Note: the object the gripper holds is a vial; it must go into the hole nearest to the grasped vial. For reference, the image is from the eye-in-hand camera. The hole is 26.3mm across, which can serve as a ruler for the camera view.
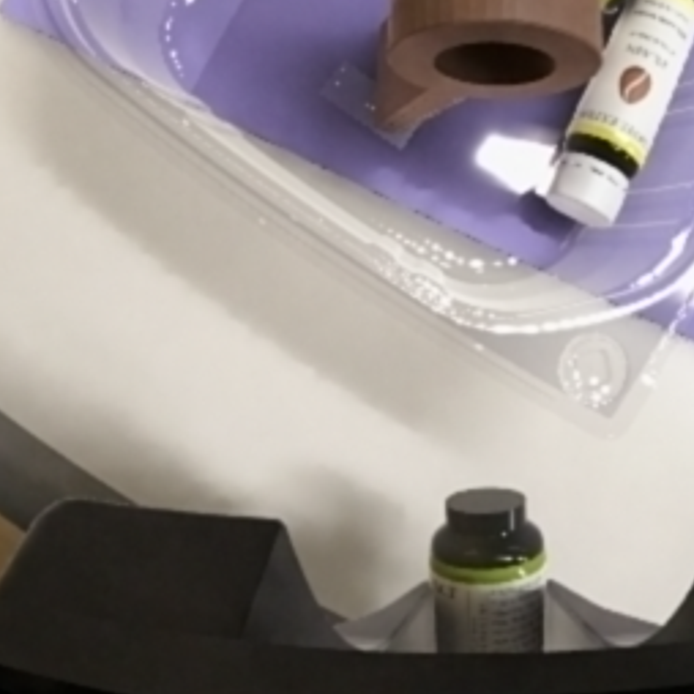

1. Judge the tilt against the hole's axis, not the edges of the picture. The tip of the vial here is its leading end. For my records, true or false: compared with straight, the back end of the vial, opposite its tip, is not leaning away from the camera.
False

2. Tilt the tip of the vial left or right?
Right
